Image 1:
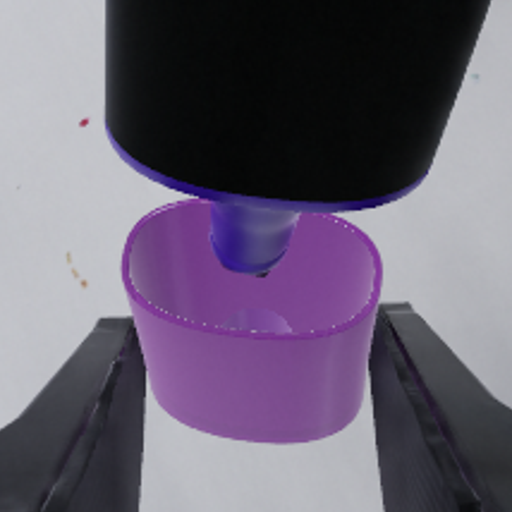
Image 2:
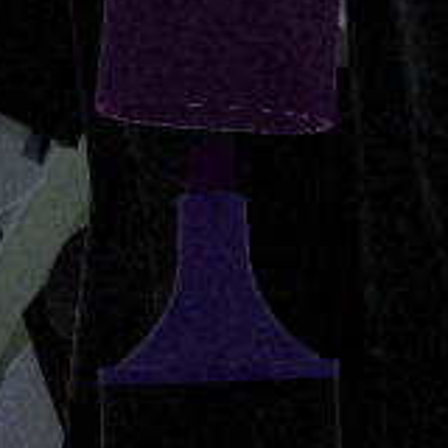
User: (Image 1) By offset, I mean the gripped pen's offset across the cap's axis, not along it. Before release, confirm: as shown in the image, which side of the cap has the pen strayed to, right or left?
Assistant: Left

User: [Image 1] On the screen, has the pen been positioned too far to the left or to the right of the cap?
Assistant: It has been positioned too far to the left.

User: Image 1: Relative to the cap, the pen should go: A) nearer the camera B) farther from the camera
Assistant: B

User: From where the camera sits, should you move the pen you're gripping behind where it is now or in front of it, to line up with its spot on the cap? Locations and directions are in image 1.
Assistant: Behind

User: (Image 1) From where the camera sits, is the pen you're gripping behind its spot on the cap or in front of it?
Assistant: In front

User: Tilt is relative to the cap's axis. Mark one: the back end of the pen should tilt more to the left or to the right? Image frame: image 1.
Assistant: left
